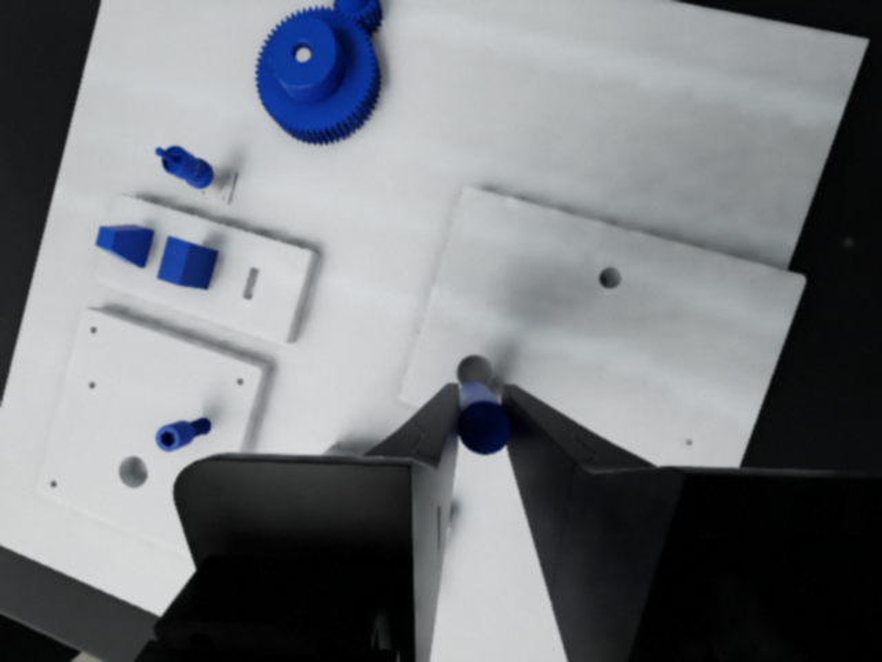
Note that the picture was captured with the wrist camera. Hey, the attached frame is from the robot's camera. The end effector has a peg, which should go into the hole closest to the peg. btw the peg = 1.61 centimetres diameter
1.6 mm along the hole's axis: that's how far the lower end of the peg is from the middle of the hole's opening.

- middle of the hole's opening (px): (475, 373)
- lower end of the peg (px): (474, 399)
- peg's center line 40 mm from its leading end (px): (481, 420)
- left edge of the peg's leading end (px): (456, 399)
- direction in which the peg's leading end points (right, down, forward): [0.04, 0.05, 1.00]
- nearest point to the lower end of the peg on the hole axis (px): (475, 373)
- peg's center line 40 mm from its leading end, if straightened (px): (474, 428)
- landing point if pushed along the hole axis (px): (474, 398)
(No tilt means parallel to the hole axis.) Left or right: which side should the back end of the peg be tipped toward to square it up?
Left
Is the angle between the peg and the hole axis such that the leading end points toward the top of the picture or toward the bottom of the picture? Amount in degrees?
down, 4°
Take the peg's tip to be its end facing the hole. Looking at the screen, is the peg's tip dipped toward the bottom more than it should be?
Yes
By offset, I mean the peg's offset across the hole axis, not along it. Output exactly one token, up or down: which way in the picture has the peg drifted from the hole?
down
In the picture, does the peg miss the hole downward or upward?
It misses downward in the picture.
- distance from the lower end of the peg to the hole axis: 11.7 mm
